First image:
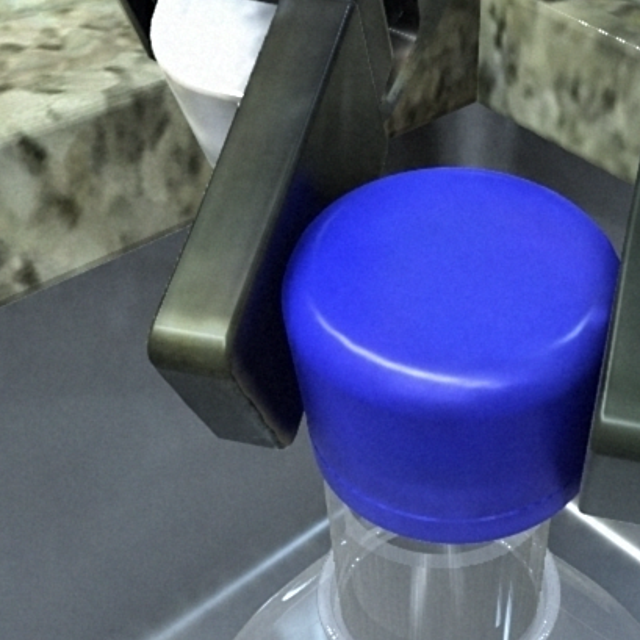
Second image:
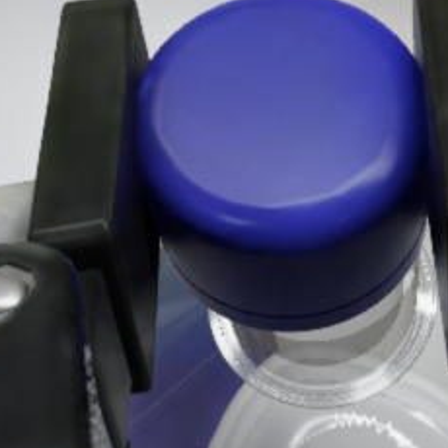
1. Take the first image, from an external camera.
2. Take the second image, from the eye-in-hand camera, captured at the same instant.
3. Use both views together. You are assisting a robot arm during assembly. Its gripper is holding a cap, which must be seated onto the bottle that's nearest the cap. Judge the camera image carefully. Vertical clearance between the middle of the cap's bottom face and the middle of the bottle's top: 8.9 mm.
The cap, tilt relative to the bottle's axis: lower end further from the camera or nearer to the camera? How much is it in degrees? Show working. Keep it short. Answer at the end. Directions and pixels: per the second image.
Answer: Lower end at (293, 209)
20 mm back along its center line: (279, 112)
If it were straight, that would be at (278, 131)
The difference has a component of 18.8 px further from the camera
At about 9.15 px/mm, that's 18.8 / 9.15 = 2.1 mm
Its upper end leans asin(2.1 / 20) = 6° that way, so its lower end points nearer to the camera
Answer: Nearer, 6 deg
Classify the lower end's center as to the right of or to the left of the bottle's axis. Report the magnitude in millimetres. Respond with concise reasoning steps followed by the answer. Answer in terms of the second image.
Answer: Lower end at (293, 209), bottle at (314, 238)
Gap along the axis ≈ 8.9 mm
Pushed straight on, it lands at (299, 238)
Its miss has a component of 14.8 px to the left
Scale that way ≈ 8.48 px/mm
Offset = 14.8 / 8.48 = 1.7 mm
Answer: Left, 1.7 mm
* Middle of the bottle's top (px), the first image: (441, 476)
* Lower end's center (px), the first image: (458, 423)
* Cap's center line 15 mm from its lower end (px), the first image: (457, 319)
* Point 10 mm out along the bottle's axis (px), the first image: (442, 411)
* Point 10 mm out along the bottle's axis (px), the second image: (308, 205)
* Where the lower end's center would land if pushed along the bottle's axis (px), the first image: (456, 480)
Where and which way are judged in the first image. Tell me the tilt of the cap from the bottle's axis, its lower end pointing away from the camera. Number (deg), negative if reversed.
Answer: 6
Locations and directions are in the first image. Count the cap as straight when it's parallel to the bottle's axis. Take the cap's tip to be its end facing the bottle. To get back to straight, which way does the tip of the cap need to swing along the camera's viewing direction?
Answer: Toward the camera
